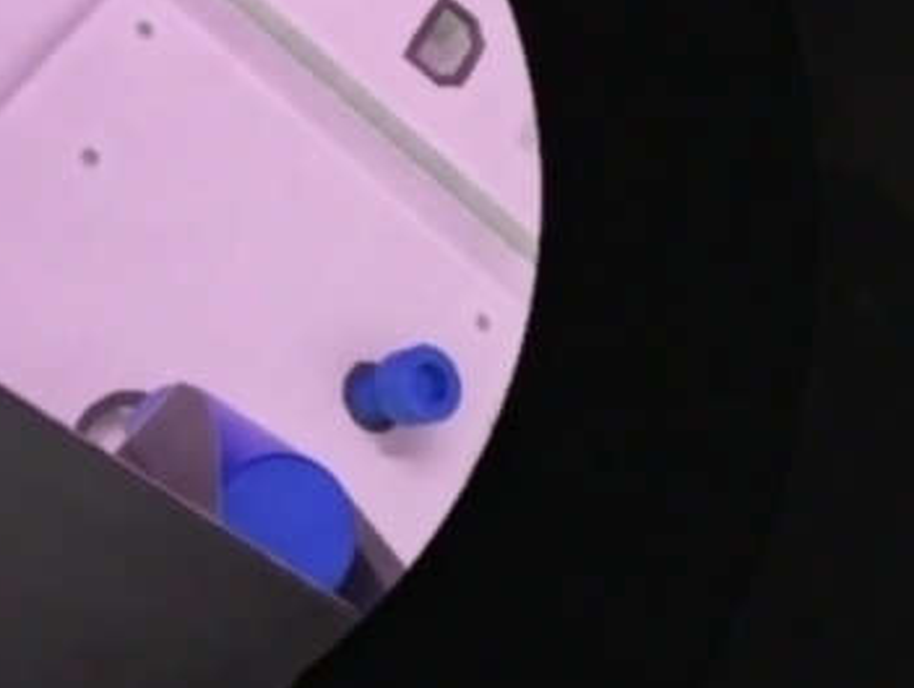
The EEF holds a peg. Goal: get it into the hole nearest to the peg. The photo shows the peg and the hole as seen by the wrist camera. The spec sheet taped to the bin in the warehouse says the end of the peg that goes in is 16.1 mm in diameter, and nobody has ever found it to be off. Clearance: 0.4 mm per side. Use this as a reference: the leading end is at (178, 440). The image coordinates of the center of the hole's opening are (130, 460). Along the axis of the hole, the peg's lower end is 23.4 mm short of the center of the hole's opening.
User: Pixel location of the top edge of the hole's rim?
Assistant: (119, 407)

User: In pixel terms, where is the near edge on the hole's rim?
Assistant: (81, 472)

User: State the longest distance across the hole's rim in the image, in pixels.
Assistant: 111

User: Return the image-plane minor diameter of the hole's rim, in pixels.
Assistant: 97

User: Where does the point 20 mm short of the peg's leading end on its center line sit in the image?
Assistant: (210, 471)

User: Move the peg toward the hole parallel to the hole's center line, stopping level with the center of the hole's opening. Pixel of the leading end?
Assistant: (123, 454)

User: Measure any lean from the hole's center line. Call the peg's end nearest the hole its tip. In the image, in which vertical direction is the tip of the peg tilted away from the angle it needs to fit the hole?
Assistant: Up

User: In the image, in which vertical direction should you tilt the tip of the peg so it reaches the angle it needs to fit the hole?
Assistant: Down

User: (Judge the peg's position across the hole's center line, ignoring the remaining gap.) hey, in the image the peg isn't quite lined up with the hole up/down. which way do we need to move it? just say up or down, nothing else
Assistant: down

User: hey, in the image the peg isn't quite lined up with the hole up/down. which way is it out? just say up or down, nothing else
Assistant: up

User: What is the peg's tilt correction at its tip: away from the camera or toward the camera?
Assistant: The tip needs 14° toward the camera.

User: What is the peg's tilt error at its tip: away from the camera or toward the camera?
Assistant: The tip is off by 14° away from the camera.
